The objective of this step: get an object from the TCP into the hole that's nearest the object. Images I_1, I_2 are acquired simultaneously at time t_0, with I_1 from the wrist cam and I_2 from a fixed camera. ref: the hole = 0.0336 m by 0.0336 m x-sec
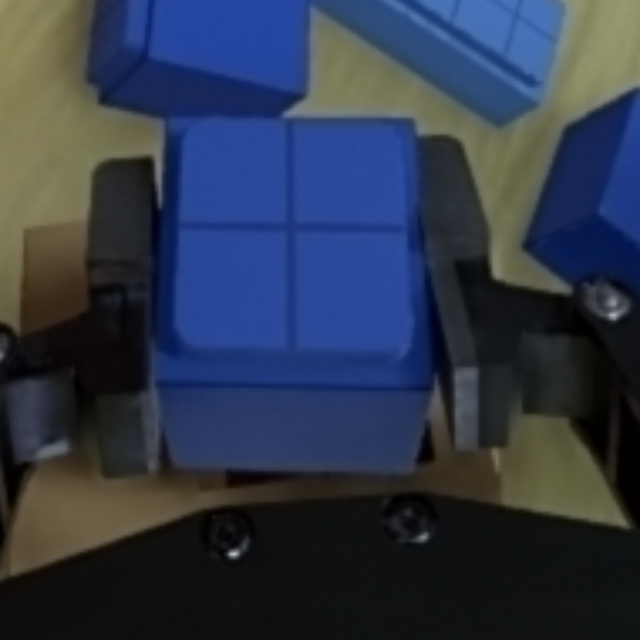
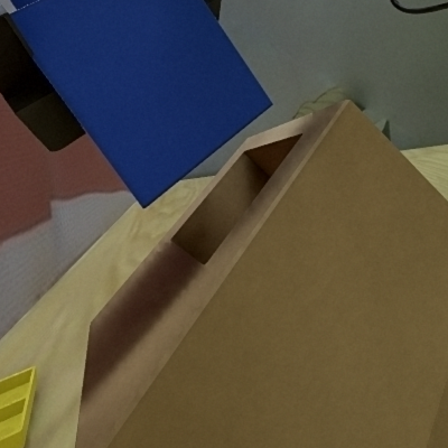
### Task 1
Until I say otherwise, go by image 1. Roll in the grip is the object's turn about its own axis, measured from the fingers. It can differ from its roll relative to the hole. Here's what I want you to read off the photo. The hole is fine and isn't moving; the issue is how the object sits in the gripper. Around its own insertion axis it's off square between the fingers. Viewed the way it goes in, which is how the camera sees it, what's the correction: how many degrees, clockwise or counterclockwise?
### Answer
5 degrees counterclockwise
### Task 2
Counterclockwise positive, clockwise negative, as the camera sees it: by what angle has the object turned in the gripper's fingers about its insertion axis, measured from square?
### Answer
-5°
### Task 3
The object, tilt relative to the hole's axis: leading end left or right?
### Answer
Left
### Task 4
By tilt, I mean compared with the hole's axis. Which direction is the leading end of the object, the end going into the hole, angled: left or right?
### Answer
left
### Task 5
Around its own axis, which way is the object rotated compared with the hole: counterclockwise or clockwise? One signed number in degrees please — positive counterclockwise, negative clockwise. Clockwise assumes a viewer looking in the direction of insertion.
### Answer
-6
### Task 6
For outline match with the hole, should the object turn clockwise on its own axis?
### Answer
No
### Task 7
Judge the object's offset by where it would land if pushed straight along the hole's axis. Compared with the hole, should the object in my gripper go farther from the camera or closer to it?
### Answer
It should go farther from the camera.
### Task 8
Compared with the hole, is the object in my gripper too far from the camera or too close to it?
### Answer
It's too close to the camera.
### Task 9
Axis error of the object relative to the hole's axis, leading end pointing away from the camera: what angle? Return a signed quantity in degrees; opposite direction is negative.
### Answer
9
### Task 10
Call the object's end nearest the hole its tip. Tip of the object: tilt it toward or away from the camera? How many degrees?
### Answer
Toward, 9°
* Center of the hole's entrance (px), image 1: (303, 354)
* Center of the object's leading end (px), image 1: (291, 342)
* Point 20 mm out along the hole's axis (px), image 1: (282, 293)
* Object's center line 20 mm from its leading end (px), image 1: (291, 294)
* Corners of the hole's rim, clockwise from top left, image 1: (188, 260), (397, 230), (436, 461), (197, 492)
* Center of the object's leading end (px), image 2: (193, 149)
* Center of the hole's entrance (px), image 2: (230, 191)
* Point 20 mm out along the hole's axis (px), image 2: (173, 134)
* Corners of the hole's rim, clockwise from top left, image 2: (244, 150), (304, 132), (204, 265), (169, 240)
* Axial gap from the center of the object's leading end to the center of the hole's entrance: 14.2 mm
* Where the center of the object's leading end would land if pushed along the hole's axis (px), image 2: (236, 192)
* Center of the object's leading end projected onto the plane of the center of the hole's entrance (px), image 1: (305, 384)
